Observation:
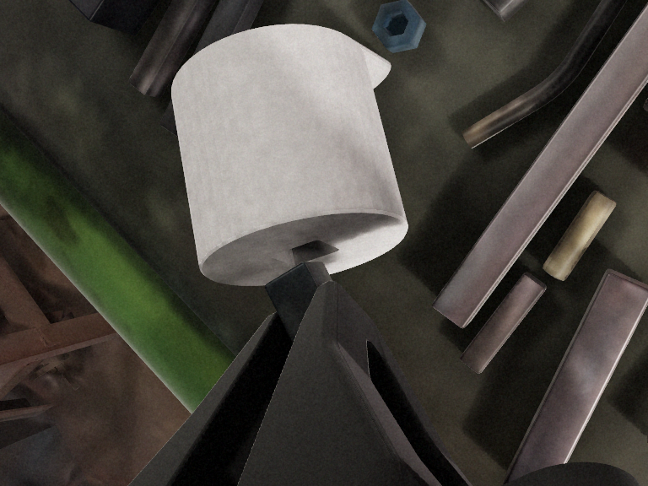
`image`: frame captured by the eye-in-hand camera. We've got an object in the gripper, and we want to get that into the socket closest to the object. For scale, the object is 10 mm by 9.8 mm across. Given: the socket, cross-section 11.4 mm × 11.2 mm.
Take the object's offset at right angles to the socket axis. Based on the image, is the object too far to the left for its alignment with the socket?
Yes

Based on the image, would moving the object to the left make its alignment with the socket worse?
Yes

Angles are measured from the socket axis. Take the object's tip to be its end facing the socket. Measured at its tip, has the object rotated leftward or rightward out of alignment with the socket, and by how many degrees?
Leftward, 16°

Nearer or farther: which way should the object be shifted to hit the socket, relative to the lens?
Farther

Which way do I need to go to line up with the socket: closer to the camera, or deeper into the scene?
Deeper into the scene.

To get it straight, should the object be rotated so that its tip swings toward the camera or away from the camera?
Away from the camera

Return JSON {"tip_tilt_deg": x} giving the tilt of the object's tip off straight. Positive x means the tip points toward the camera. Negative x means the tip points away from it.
{"tip_tilt_deg": 5}
